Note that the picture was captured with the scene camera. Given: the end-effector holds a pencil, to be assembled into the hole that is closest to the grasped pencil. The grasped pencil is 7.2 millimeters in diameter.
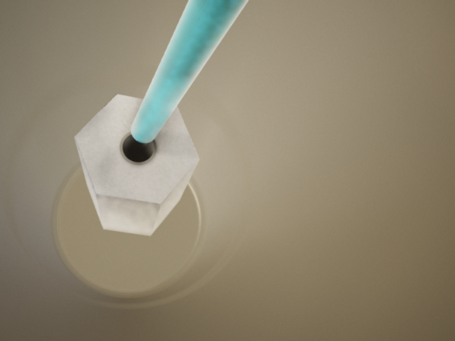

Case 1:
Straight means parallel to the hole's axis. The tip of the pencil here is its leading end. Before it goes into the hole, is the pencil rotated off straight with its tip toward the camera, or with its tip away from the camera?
It's rotated with its tip away from the camera.

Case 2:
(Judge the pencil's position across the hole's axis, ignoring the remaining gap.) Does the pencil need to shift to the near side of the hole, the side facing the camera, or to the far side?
near

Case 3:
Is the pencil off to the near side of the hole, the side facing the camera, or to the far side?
far

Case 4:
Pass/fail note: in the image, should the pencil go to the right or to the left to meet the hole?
To the left

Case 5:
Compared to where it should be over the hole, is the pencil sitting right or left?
right

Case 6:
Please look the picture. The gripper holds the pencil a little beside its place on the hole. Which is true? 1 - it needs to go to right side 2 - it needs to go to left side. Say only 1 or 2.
2

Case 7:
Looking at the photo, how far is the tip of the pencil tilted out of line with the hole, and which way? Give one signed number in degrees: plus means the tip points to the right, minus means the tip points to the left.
-7°

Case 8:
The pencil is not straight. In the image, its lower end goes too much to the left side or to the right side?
left

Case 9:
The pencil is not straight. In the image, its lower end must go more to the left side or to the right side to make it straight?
right
